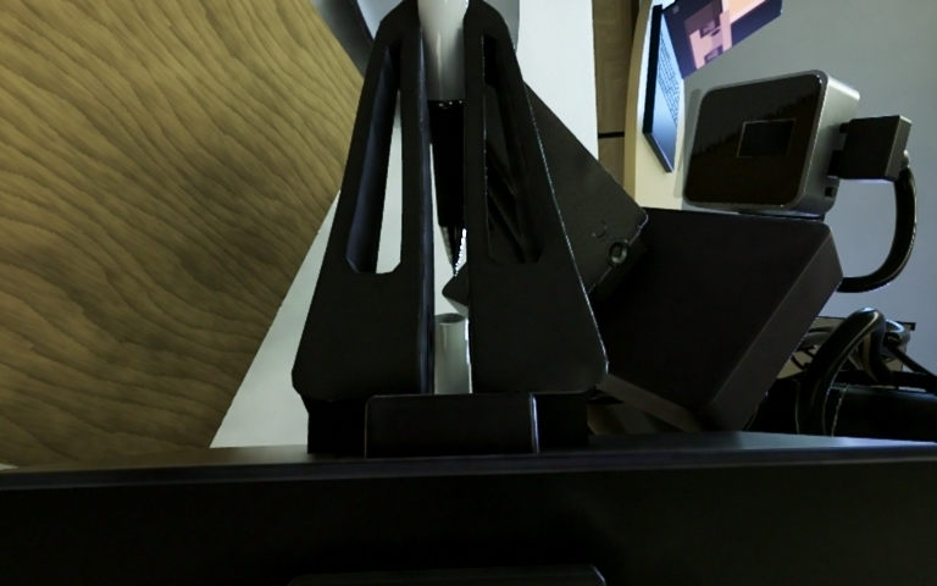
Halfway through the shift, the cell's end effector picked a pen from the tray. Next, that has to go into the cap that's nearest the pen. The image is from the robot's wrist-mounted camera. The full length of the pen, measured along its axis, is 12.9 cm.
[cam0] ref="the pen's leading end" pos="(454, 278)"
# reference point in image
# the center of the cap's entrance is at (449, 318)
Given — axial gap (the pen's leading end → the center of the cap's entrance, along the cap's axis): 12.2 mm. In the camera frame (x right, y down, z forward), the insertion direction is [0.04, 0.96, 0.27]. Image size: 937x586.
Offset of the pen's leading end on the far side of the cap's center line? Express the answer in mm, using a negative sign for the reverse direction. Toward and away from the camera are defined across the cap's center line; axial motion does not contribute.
-8.5
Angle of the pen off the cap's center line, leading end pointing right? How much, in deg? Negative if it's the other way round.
-0.1
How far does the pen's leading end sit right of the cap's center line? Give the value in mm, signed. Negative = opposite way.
1.8
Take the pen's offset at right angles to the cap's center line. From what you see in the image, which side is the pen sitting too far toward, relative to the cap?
The right
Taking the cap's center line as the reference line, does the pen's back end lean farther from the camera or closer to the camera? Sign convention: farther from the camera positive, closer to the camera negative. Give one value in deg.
-9.0
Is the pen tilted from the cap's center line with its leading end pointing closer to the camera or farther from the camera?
farther
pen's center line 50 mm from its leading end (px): (444, 24)
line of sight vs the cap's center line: 71.7 deg
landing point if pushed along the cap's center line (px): (457, 329)
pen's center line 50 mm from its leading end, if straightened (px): (443, 31)
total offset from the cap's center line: 8.7 mm
